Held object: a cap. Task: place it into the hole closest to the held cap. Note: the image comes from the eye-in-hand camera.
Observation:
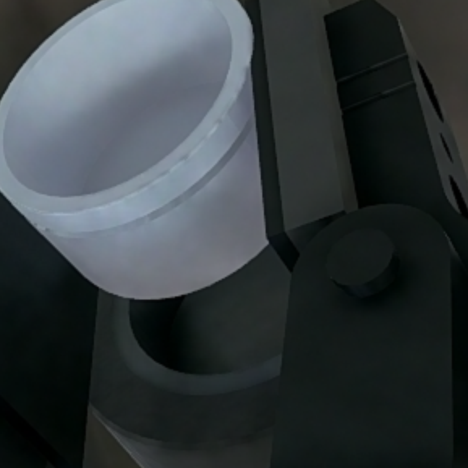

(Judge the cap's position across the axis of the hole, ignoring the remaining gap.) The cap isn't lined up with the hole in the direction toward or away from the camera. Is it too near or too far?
Too near

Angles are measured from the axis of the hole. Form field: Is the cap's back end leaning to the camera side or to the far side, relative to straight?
The back end leans 7° to the camera side.

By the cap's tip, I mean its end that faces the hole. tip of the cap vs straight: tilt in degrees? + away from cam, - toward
+7°

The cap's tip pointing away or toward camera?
away
